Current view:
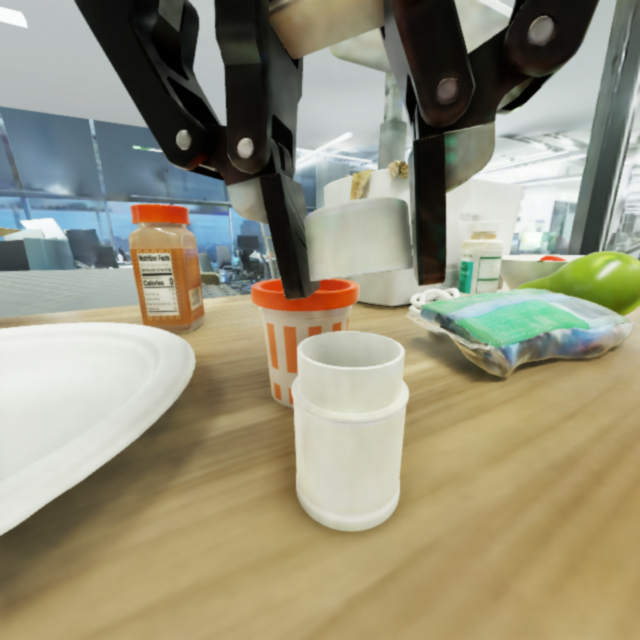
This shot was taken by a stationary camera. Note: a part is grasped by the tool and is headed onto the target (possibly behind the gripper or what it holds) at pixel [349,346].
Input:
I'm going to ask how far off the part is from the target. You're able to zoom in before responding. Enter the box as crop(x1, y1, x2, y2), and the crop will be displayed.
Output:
crop(240, 150, 500, 410)
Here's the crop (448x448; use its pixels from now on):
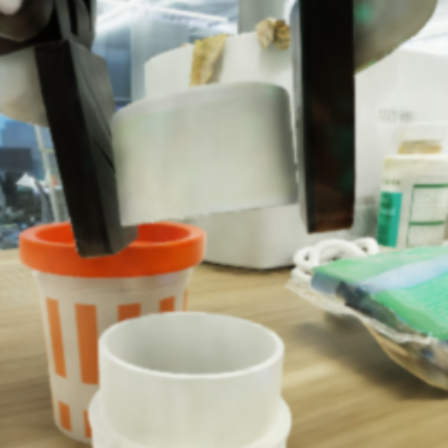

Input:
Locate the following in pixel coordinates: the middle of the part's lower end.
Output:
(207, 216)

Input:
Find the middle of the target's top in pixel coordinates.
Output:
(189, 337)

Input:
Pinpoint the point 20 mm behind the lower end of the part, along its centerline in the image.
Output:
(196, 105)

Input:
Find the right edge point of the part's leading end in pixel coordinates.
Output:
(298, 205)

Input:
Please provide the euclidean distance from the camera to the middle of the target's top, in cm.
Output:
8.3 cm

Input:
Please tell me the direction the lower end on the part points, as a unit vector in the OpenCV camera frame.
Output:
[0.12, 0.99, 0.12]

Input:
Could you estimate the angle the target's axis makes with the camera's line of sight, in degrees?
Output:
70.3°

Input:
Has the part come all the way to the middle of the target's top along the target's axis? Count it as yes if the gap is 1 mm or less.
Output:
No

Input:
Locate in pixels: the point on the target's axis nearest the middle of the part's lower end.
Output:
(190, 228)

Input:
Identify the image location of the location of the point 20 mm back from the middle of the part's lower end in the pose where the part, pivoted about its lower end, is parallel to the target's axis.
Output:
(210, 102)

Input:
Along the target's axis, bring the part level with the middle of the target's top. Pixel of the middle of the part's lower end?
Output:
(206, 307)

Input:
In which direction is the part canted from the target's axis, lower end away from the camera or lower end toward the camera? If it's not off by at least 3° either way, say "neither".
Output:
Toward

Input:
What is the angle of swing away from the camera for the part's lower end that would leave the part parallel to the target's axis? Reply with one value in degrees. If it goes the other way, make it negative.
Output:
7.0

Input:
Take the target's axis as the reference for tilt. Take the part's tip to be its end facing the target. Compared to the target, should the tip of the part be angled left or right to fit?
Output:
Left.

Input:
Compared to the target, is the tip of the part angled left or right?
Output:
Right.

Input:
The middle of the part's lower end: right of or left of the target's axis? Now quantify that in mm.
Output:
Right, 3 mm

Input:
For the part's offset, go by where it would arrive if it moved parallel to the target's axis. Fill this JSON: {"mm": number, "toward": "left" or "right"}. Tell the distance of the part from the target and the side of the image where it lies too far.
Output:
{"mm": 3, "toward": "right"}

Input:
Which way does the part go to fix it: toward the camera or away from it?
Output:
Toward the camera, 18 mm.

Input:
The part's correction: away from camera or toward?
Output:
Toward the camera.
